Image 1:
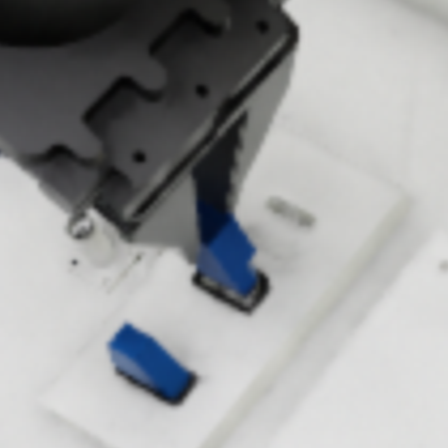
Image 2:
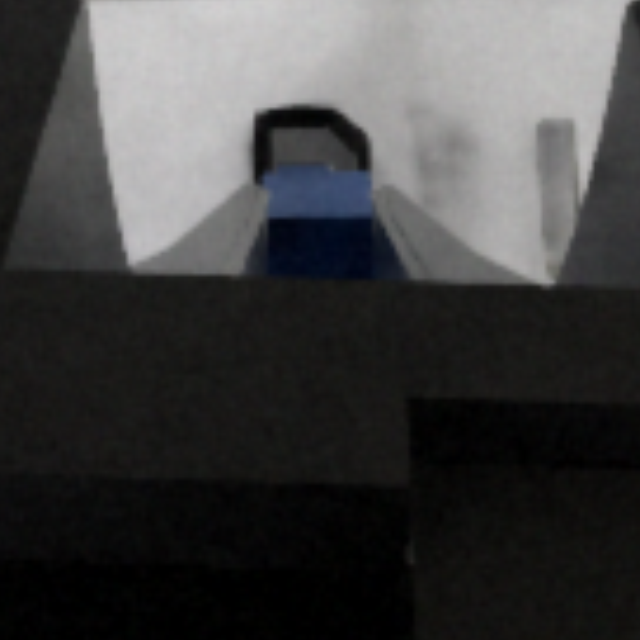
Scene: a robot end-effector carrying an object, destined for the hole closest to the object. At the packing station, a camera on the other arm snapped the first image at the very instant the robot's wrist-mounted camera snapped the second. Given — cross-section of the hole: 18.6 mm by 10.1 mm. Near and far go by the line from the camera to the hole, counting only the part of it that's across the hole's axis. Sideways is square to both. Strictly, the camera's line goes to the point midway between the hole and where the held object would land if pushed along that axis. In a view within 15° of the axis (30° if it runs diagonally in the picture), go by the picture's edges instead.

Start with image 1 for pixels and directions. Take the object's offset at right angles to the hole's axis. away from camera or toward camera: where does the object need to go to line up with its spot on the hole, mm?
away from camera, 1.7 mm

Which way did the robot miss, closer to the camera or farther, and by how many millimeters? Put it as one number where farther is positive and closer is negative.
-1.7 mm

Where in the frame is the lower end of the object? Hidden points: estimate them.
(233, 275)

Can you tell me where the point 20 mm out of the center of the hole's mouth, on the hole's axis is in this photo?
(207, 237)

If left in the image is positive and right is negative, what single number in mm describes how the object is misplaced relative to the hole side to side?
-0.9 mm

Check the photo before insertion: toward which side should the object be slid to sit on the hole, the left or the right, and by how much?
The left, 0.9 mm

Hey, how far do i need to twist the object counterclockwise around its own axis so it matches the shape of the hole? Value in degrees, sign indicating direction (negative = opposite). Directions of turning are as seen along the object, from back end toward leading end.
1.1

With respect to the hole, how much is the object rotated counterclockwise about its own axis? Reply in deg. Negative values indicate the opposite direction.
-1.1

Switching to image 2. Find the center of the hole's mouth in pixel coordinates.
(316, 213)

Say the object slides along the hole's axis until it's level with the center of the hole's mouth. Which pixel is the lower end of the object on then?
(316, 231)

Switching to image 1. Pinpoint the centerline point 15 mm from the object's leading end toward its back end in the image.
(209, 241)

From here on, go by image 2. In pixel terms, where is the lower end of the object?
(318, 248)

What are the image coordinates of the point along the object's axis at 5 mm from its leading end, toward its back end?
(318, 264)

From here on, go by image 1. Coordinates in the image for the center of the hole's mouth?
(233, 281)

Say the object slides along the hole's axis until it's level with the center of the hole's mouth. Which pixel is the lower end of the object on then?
(238, 284)

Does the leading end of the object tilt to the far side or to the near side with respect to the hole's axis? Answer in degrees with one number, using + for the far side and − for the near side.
-4.3

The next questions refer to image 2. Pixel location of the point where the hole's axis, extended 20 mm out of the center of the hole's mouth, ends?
(321, 297)

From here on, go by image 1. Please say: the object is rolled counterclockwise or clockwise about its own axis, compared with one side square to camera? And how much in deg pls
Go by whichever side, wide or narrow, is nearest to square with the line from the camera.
counterclockwise, 23.0°
